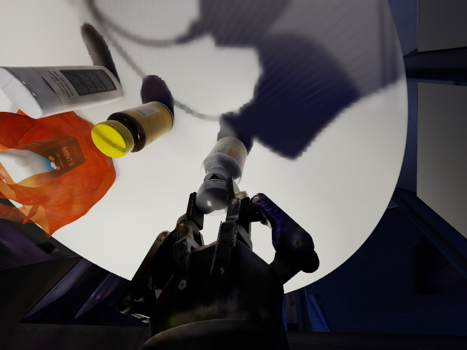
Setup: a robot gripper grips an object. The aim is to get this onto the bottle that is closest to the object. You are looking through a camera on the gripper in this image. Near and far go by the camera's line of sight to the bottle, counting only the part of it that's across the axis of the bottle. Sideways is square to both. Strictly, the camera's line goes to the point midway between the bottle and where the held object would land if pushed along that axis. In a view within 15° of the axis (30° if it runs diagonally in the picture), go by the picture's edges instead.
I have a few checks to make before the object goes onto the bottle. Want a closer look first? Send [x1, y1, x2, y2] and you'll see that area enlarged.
[170, 140, 270, 240]
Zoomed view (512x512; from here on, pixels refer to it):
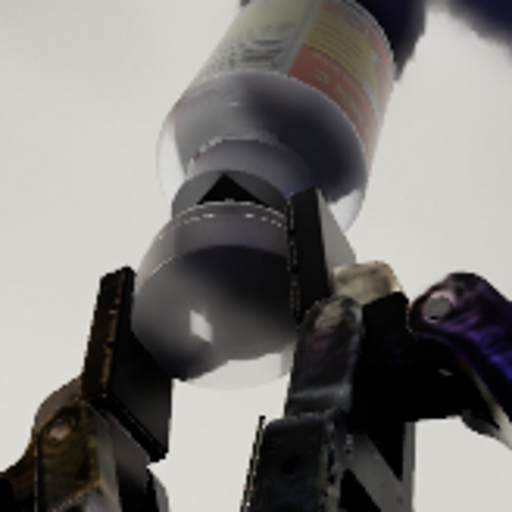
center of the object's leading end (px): (230, 269)
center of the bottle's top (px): (235, 226)
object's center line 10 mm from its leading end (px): (229, 300)
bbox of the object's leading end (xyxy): [145, 201, 313, 331]
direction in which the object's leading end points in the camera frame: [-0.08, -0.54, 0.83]
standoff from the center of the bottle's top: 19.5 mm
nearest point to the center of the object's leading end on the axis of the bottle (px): (212, 276)
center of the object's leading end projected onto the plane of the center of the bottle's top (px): (251, 219)
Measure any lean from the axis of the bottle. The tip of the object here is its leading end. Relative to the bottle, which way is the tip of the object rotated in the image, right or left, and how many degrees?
Left, 14 degrees
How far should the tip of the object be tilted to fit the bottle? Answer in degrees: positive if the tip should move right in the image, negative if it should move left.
+14°
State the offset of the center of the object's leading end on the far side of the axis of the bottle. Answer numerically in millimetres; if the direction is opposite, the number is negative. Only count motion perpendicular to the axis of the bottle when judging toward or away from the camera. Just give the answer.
-3.9
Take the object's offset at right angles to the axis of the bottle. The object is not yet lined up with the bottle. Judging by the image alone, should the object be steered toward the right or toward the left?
Toward the left
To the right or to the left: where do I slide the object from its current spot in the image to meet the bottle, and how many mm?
To the left, 2.9 mm
